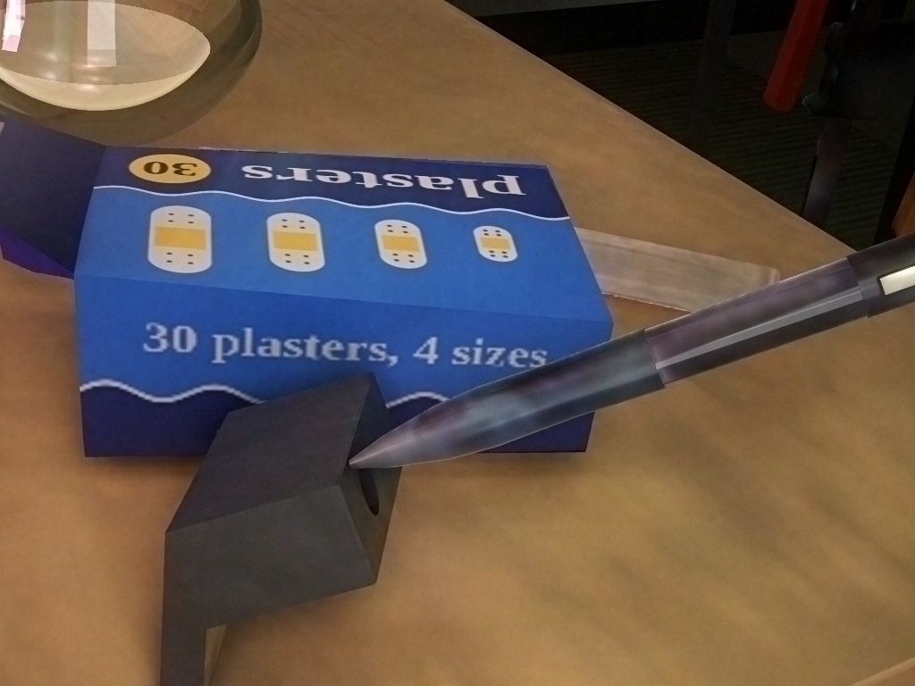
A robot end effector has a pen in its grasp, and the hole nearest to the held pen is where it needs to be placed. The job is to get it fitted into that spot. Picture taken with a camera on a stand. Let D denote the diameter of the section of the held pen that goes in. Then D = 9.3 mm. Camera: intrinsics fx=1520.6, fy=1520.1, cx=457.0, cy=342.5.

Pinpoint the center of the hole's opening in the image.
[368, 486]

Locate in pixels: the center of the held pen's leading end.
[350, 464]

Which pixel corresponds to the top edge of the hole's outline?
[360, 456]

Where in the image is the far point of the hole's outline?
[375, 484]

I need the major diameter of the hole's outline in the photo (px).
60

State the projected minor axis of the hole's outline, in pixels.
14

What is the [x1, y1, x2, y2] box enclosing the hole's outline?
[358, 457, 378, 515]

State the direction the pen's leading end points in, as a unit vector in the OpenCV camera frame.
[-0.93, 0.33, 0.18]

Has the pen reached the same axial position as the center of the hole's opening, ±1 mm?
yes

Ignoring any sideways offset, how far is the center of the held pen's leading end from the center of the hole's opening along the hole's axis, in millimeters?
0.5 mm

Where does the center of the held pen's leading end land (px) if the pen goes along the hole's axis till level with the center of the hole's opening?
[347, 465]

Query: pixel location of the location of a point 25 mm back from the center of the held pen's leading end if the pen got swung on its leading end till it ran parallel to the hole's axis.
[502, 422]

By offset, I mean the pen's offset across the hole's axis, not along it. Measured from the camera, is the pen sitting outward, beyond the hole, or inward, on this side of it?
Inward

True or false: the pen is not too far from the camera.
True

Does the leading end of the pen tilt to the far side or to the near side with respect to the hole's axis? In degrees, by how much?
1° to the far side

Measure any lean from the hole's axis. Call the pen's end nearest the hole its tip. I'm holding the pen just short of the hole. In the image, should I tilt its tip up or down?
Up

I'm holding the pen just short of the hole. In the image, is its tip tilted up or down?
Down

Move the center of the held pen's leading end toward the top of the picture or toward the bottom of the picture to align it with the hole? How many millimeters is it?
4.2 mm down

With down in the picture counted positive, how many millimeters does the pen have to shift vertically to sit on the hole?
4.2 mm
